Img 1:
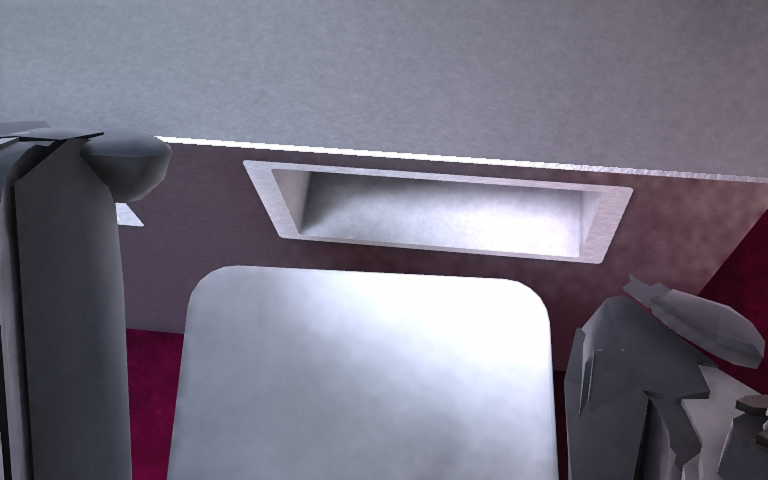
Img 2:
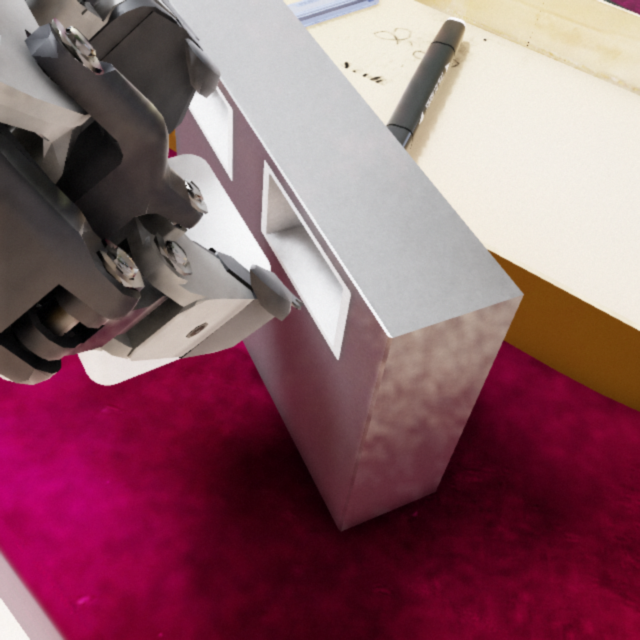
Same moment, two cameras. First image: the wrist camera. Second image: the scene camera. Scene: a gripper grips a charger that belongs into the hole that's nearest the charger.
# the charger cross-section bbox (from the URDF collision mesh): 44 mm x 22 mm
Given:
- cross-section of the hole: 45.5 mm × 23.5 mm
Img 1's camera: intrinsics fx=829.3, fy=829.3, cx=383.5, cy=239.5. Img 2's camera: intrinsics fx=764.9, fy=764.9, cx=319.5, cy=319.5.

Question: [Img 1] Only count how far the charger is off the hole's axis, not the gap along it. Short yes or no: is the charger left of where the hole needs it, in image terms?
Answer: Yes
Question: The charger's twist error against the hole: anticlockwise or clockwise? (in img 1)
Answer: The twist error is clockwise.
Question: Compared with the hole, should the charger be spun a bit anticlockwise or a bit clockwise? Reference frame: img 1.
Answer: anticlockwise
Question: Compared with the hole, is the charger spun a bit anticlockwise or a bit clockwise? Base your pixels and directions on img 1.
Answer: clockwise
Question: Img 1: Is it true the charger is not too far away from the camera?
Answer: Yes
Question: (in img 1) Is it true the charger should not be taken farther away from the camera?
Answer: No
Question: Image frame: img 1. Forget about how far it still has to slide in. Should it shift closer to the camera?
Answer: No
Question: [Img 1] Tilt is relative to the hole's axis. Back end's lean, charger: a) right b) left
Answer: a
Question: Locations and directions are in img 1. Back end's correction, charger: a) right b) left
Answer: b
